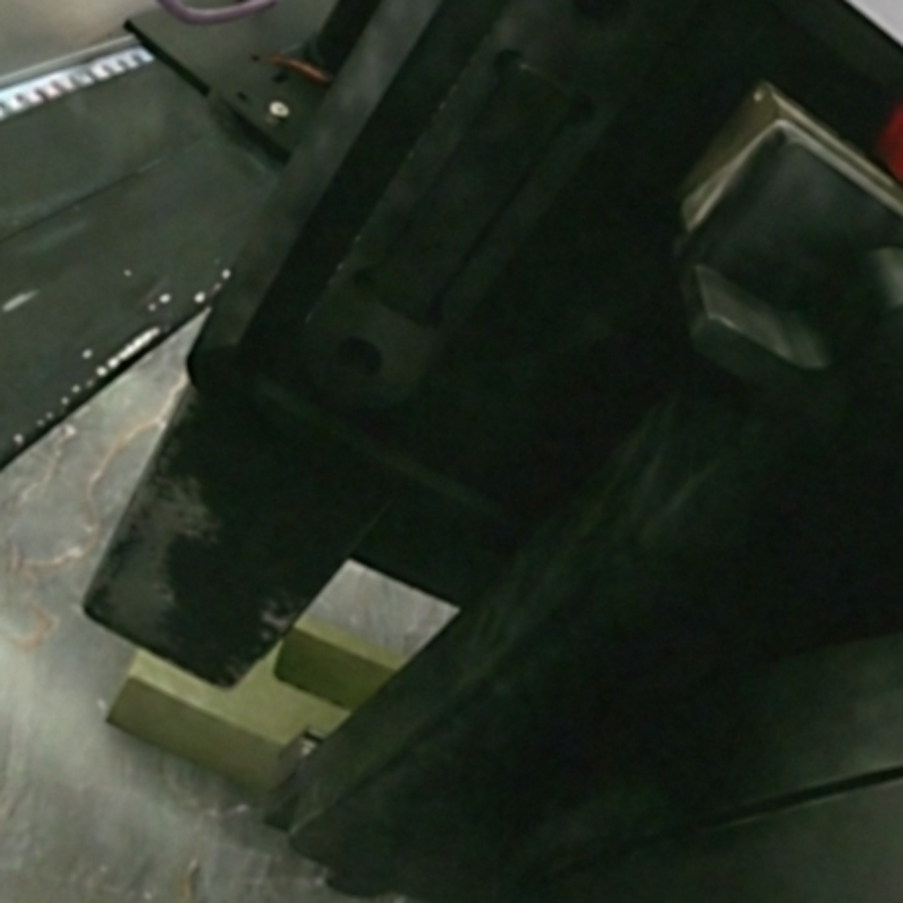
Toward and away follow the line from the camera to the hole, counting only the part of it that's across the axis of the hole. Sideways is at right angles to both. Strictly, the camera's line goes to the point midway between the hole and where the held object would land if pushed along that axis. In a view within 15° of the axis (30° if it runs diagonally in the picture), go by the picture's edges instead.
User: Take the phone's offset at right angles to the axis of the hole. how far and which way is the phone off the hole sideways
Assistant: 26.7 mm left
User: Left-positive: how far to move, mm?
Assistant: -26.7 mm
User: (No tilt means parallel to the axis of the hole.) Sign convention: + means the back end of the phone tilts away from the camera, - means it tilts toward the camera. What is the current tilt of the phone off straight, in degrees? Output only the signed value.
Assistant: -6.8
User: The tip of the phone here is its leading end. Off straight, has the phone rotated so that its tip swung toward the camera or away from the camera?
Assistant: Away from the camera
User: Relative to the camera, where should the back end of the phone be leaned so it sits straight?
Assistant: Away from the camera
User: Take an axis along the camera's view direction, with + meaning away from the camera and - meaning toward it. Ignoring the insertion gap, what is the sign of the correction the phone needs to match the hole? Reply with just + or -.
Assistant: -
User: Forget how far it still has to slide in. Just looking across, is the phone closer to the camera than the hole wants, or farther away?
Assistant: farther away
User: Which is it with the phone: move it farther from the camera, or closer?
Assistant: Move it closer to the camera, 12.9 mm.
